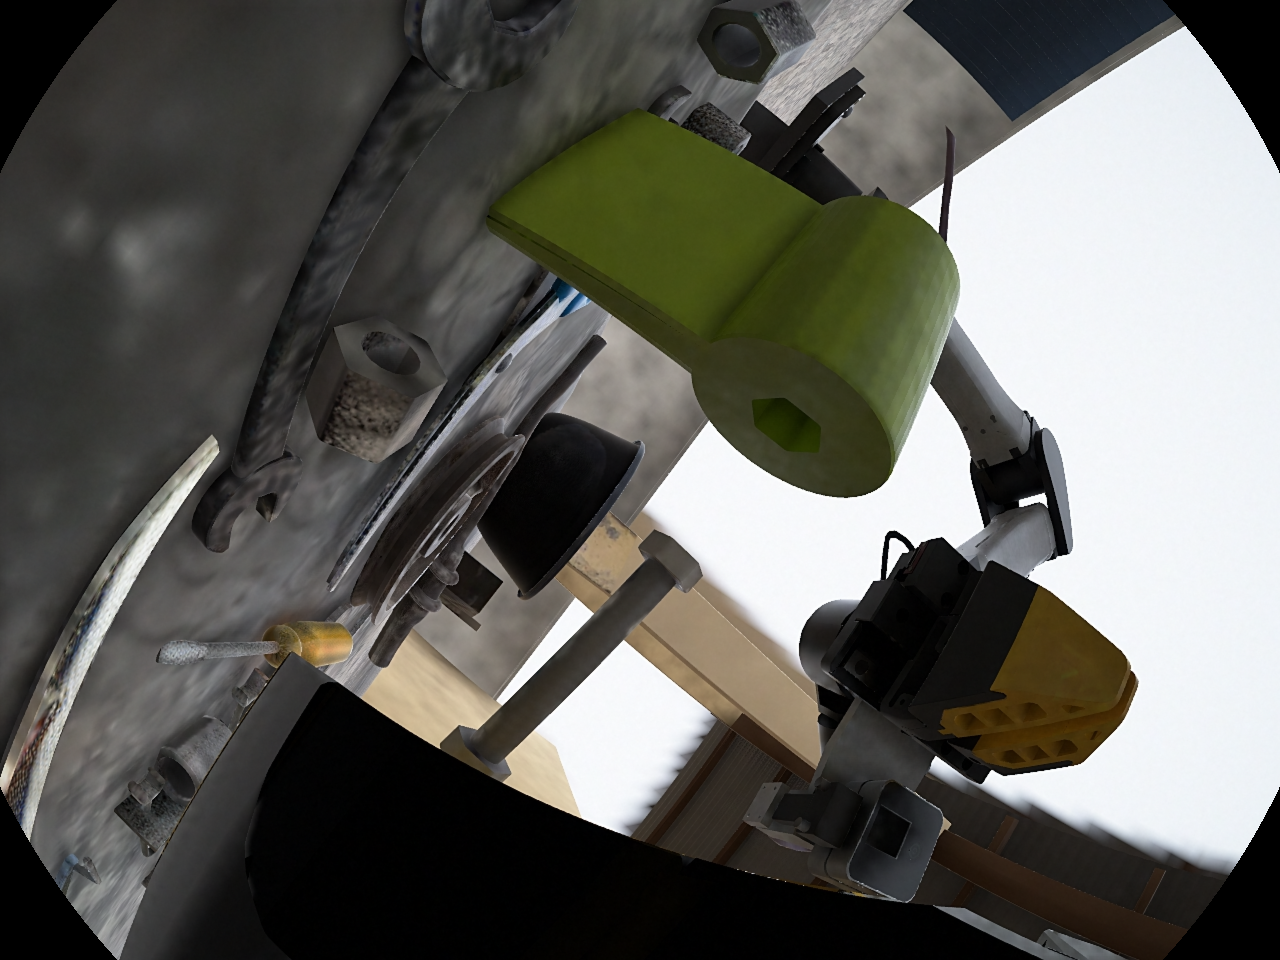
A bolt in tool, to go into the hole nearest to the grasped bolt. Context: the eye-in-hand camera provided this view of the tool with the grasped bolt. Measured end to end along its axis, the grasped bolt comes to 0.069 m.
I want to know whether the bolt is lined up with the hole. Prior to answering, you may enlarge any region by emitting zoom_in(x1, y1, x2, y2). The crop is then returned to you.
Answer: zoom_in(530, 320, 1030, 820)
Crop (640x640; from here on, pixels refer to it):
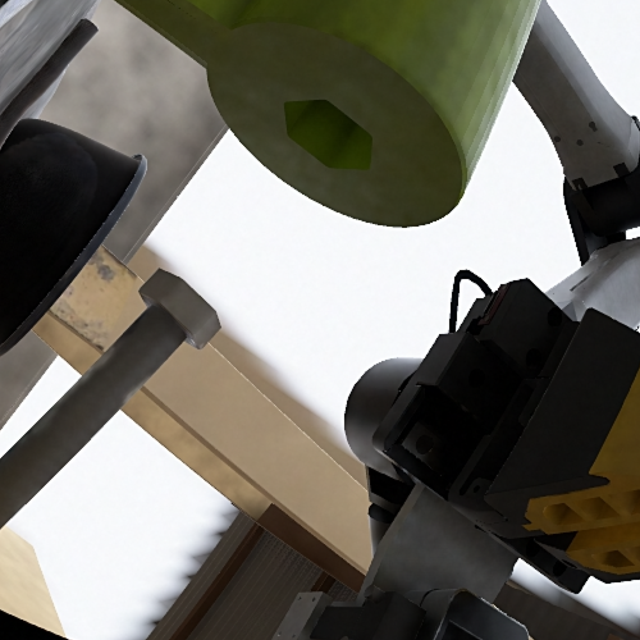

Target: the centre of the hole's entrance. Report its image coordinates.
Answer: [327, 136]

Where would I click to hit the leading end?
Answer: [190, 298]

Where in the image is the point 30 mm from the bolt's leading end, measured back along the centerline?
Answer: [21, 473]

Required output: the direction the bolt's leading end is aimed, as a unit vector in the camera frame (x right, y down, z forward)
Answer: [0.68, -0.68, 0.27]

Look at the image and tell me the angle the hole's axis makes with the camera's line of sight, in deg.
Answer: 58 degrees

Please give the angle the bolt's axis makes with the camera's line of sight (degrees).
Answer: 78 degrees

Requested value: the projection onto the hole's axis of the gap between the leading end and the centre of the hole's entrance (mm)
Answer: 29.1 mm

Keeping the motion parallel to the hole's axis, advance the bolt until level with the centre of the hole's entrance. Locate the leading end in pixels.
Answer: [304, 130]

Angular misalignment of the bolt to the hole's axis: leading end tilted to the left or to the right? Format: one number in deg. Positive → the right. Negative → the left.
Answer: 7

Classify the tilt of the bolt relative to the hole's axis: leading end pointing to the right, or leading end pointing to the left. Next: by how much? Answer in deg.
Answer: right, 7 degrees

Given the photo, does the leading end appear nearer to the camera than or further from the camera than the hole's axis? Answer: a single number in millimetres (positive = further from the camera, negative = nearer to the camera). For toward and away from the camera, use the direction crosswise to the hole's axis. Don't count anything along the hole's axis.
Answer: 2.1

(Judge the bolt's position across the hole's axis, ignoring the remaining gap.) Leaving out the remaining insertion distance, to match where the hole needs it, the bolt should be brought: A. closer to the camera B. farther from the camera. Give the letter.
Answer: A
